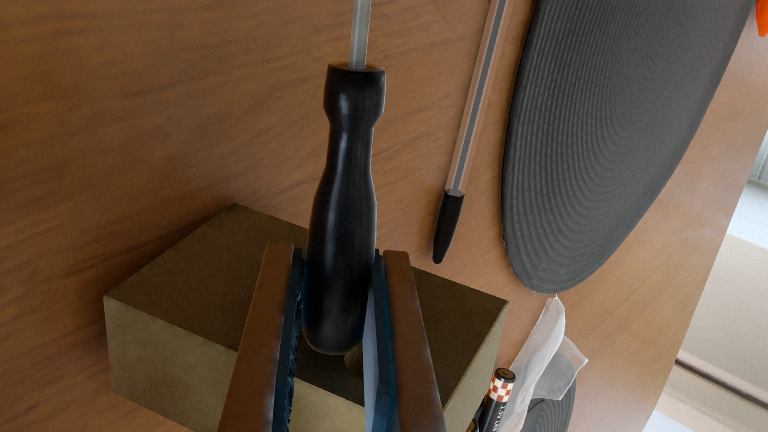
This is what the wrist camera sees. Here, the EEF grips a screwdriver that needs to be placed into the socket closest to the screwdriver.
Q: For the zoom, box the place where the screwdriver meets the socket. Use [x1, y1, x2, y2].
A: [180, 120, 480, 420]
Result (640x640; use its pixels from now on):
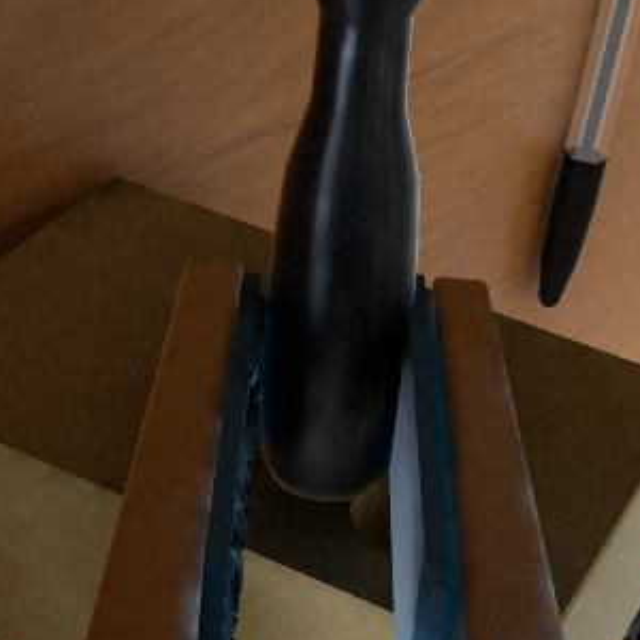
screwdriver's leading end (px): [324, 481]
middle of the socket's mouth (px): [423, 513]
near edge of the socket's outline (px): [419, 564]
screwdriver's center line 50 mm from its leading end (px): [363, 46]
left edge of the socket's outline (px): [350, 505]
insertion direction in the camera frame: [-0.11, 0.85, 0.52]
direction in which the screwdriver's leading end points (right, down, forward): [-0.10, 0.92, 0.37]
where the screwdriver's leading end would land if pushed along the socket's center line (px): [322, 500]
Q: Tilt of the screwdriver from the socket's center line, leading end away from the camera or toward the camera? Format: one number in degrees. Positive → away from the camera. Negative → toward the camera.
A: -9.4
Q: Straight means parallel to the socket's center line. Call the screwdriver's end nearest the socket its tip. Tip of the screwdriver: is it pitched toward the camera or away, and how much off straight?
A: Toward, 9.4°
